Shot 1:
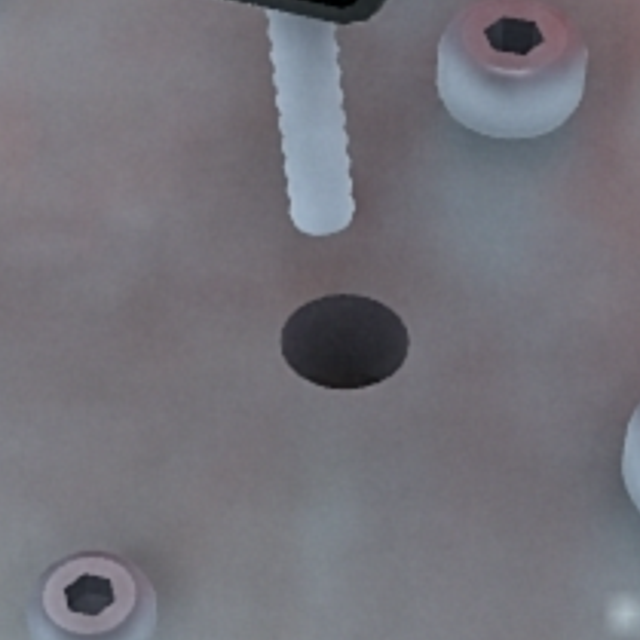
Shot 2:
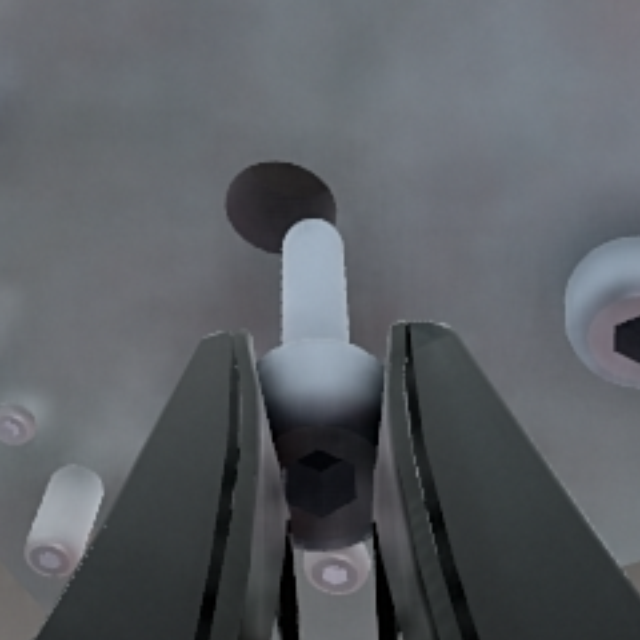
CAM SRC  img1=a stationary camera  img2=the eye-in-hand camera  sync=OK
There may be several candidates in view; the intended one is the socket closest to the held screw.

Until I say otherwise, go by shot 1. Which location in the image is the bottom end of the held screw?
[323, 218]
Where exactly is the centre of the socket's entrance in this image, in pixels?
[344, 341]
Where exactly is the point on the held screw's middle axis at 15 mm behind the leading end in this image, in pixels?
[303, 44]
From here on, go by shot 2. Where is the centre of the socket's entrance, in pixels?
[280, 208]
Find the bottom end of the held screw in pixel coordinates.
[312, 242]
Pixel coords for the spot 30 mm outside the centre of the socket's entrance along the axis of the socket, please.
[213, 456]
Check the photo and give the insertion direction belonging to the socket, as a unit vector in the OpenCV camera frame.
[0.15, -0.46, 0.88]
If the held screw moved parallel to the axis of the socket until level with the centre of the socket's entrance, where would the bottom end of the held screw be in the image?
[326, 183]
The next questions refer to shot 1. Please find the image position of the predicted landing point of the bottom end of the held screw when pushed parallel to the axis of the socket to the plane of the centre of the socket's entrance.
[322, 296]
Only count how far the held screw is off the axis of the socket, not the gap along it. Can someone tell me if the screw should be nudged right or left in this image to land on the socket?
It should be nudged right.
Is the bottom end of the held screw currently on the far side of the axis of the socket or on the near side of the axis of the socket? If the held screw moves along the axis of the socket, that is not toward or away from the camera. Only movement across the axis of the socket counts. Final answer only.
far side
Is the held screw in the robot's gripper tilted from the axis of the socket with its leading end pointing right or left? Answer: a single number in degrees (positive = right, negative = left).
5.9
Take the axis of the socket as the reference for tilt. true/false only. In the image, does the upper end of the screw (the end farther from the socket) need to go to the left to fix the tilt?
false
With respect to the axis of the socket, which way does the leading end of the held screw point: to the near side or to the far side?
near side
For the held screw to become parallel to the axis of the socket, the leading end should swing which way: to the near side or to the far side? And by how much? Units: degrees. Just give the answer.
far side, 11.1 deg
